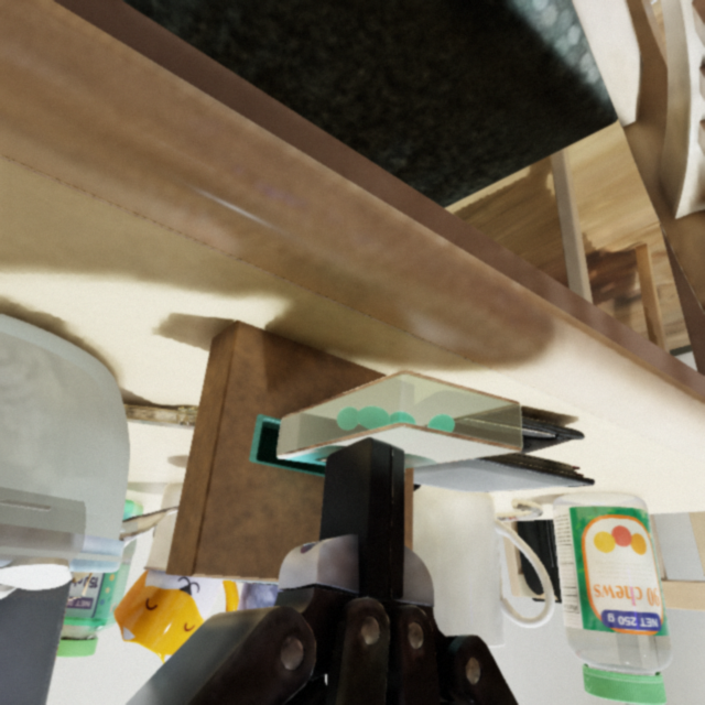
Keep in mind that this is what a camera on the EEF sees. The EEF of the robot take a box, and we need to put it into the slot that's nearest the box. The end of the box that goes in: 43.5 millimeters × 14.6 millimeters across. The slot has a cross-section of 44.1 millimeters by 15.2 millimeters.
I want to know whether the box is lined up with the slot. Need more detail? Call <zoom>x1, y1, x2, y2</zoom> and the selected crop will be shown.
<zoom>150, 310, 490, 650</zoom>
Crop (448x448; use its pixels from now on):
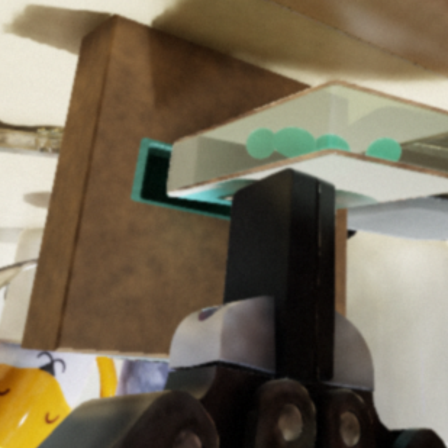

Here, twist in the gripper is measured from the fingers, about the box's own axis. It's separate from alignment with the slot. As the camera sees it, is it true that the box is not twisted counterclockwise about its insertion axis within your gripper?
No

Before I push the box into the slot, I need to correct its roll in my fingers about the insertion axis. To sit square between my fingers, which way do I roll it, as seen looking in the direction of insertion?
Clockwise

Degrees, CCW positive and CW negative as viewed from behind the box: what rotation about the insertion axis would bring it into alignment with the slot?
-2°

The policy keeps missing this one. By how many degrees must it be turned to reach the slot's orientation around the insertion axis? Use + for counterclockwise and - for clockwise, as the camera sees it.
-2°

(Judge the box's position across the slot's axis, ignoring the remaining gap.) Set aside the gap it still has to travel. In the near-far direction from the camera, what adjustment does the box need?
Move it nearer the camera.

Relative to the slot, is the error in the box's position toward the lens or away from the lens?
Away from the lens

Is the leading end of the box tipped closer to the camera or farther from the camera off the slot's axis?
farther

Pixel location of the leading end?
(237, 179)

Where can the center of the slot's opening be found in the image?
(213, 185)

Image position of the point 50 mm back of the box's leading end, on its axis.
(353, 149)

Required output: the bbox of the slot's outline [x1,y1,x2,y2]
[139, 141, 276, 226]

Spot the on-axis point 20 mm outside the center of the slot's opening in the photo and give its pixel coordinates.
(257, 174)

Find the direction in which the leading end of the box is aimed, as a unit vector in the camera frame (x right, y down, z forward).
[-0.54, 0.28, 0.79]

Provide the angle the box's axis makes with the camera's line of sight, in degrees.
31°

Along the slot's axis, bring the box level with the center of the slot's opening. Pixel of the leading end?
(226, 182)
